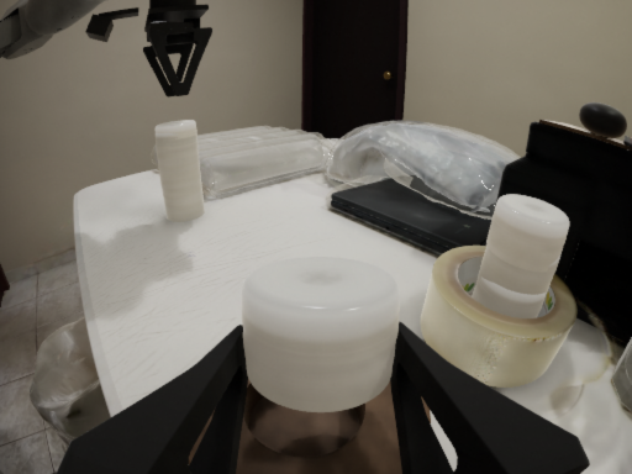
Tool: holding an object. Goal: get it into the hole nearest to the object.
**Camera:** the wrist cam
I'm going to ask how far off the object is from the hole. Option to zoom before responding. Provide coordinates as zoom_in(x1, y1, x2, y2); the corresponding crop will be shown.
zoom_in(220, 194, 500, 474)
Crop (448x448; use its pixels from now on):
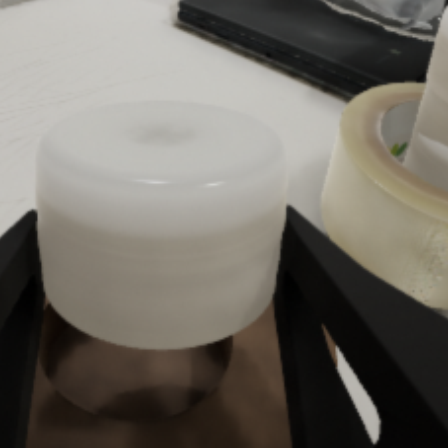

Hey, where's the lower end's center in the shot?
[159, 271]

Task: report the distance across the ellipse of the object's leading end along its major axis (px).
232 px

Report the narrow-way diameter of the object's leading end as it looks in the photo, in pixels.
133 px

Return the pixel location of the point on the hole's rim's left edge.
[36, 329]

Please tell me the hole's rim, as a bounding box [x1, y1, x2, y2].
[36, 263, 232, 420]

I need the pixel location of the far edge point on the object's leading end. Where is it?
[157, 216]

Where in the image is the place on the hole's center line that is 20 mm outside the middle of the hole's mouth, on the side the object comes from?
[133, 292]

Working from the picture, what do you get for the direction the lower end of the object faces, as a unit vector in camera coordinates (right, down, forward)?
[-0.01, 0.98, 0.22]

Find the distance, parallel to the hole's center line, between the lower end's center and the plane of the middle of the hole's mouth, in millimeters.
33.3 mm

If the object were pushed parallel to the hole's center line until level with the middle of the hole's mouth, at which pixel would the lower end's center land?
[156, 346]

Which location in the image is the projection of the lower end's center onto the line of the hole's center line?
[132, 258]

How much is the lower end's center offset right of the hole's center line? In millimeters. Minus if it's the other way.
6.2

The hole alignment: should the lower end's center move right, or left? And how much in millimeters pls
left, 6.2 mm

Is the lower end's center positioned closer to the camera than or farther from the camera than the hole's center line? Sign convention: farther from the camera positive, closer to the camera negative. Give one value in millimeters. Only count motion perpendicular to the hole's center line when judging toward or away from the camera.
-3.9

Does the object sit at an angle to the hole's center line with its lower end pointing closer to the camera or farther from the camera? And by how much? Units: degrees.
closer, 14°

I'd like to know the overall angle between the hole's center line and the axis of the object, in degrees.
14°
